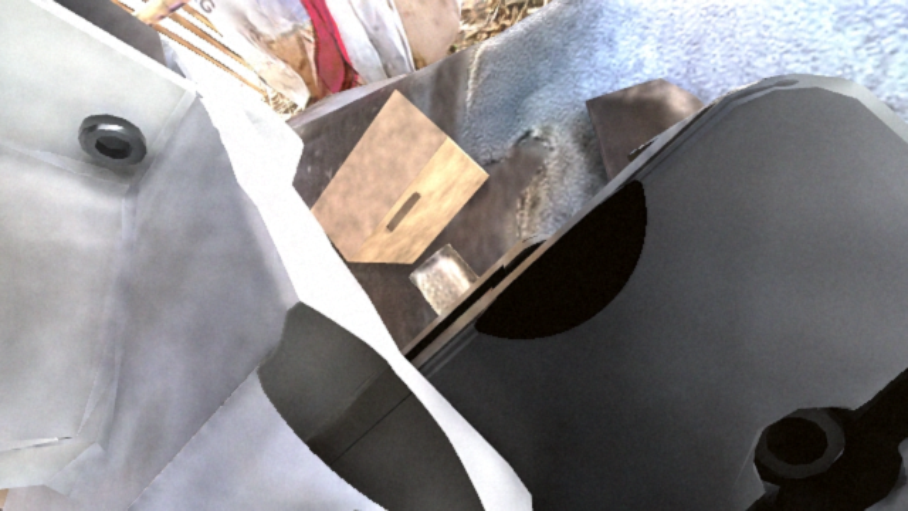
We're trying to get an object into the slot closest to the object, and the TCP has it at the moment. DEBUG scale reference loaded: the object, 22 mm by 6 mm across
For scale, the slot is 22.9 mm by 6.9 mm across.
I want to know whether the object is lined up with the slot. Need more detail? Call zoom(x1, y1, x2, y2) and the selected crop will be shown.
zoom(320, 150, 490, 320)
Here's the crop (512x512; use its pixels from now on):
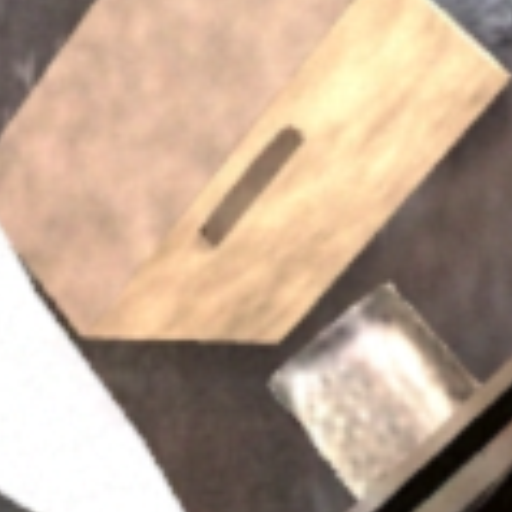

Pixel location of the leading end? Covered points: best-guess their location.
(330, 335)

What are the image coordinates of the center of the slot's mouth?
(245, 191)

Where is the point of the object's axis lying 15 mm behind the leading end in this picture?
(396, 414)

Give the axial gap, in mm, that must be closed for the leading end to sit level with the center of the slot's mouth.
21 mm

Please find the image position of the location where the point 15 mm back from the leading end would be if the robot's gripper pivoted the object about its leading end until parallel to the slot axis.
(398, 413)

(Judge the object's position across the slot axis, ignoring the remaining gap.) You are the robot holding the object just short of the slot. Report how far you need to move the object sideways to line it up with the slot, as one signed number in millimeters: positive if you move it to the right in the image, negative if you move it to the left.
+4 mm

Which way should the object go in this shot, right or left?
It should go right.

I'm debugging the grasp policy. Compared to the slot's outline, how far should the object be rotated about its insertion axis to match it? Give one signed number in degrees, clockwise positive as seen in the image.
-20°

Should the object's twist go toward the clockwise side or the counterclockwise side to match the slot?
counterclockwise

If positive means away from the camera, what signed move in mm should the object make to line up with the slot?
-8 mm

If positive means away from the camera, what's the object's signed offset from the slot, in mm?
+8 mm

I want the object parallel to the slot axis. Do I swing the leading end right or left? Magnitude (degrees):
left, 1 degree
